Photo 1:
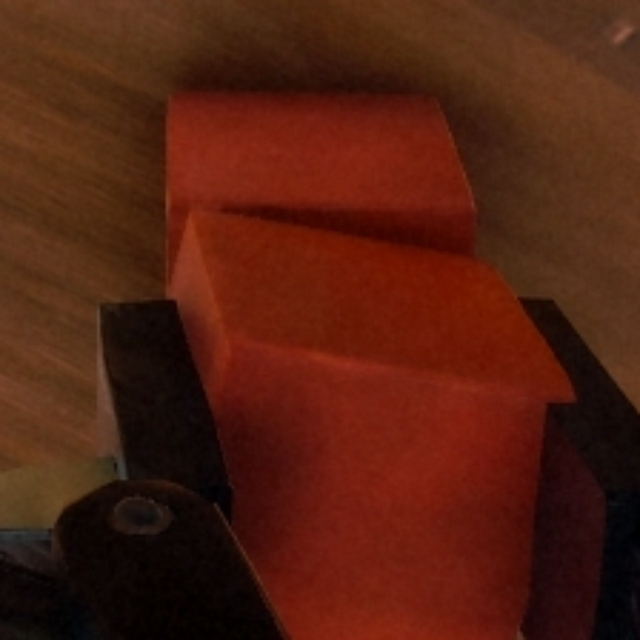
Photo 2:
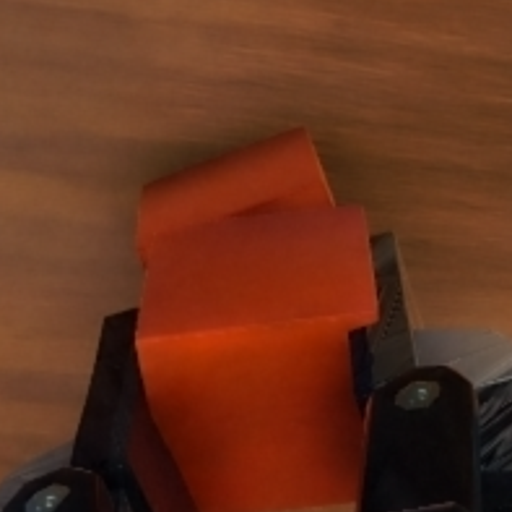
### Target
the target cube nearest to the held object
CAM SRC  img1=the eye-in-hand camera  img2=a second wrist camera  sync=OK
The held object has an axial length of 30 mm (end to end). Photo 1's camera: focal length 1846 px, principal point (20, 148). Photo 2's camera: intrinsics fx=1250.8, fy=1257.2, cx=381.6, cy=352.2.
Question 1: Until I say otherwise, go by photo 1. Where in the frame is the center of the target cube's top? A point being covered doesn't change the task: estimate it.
(316, 346)
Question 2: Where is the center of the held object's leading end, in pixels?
(304, 369)
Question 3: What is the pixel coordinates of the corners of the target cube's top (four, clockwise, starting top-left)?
(166, 203), (479, 206), (458, 482), (164, 475)
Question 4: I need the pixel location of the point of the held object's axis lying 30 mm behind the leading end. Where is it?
(367, 529)
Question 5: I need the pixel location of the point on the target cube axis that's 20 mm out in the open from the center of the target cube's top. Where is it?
(331, 457)
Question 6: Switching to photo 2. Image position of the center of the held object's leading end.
(272, 303)
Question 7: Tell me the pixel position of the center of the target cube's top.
(265, 304)
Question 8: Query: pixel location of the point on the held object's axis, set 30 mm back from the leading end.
(272, 426)
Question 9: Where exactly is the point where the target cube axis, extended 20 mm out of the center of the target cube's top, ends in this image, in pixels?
(275, 366)
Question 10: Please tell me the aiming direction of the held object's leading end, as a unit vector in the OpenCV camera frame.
[-0.08, -0.54, 0.84]
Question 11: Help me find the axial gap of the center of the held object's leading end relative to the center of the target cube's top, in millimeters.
2.8 mm
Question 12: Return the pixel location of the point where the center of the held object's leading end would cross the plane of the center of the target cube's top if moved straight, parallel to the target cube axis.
(271, 295)
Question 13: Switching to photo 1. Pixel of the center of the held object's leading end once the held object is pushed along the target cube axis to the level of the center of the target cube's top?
(302, 355)
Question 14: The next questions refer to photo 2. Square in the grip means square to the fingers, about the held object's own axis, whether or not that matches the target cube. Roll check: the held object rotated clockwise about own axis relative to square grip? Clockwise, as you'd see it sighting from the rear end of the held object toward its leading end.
yes
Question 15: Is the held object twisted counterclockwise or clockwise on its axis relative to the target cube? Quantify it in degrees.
clockwise, 12°
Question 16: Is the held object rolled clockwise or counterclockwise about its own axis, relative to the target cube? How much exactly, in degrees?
clockwise, 12°
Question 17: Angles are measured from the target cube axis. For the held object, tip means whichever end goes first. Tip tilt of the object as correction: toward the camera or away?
As correction, the tip should be tilted 5° away from the camera.
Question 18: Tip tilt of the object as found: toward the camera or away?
As found, the tip is tilted 5° toward the camera.
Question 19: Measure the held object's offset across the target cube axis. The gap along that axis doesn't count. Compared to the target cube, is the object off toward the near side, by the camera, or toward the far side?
Toward the near side, 1.3 mm.
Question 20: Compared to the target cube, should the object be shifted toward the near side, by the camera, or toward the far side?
Toward the far side, 1.3 mm.
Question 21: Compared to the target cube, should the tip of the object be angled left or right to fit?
Left.
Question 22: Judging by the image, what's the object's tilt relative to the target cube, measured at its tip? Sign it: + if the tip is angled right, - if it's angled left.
5°
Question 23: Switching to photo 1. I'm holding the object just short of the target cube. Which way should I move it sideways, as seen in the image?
Right.
